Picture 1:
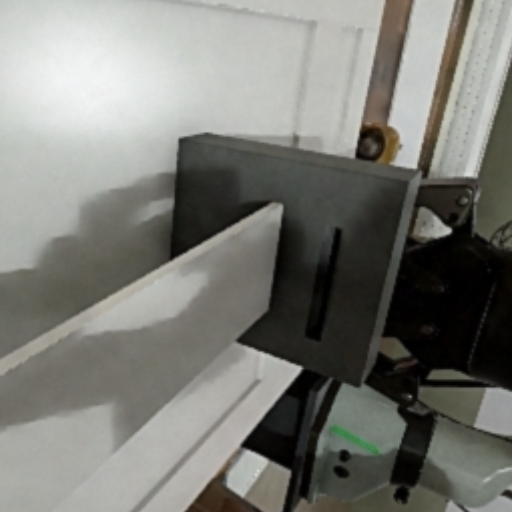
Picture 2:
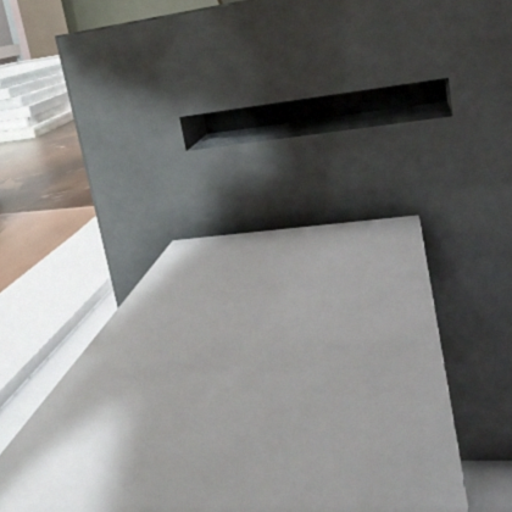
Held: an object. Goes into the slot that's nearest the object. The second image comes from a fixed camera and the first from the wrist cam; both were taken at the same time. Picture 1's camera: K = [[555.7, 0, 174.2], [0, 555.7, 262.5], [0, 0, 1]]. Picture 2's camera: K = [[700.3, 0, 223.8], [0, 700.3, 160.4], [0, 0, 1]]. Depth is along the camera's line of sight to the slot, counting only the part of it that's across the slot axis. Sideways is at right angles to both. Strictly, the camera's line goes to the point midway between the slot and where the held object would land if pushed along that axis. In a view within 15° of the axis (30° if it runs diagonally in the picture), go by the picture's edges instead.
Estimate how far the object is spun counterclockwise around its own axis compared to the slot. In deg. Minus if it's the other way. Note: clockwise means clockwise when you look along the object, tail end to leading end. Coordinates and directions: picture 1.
0
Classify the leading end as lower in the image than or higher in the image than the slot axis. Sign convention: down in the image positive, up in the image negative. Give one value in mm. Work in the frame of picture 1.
-10
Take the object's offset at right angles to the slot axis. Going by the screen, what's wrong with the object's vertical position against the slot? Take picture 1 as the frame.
It's high
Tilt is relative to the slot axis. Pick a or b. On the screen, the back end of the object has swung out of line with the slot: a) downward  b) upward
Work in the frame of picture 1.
a
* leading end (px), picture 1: [270, 257]
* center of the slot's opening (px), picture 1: [322, 285]
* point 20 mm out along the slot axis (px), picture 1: [307, 300]
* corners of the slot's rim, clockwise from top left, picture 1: [325, 224], [342, 228], [320, 341], [304, 336]
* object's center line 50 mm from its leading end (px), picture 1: [220, 296]
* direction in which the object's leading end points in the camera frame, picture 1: [0.54, -0.32, 0.78]
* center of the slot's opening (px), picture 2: [309, 116]
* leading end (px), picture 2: [292, 238]
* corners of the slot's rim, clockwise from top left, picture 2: [179, 117], [448, 77], [452, 116], [186, 151]
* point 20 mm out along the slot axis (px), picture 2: [296, 137]
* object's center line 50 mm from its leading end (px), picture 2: [252, 354]
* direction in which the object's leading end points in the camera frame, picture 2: [0.21, -0.24, 0.95]
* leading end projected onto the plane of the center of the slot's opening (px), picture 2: [294, 233]
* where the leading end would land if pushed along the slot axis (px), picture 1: [273, 256]
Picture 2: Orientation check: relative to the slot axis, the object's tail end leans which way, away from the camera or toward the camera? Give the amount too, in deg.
toward, 1°
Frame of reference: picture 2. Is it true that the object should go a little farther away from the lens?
No
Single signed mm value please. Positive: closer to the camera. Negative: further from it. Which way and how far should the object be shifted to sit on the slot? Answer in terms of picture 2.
25
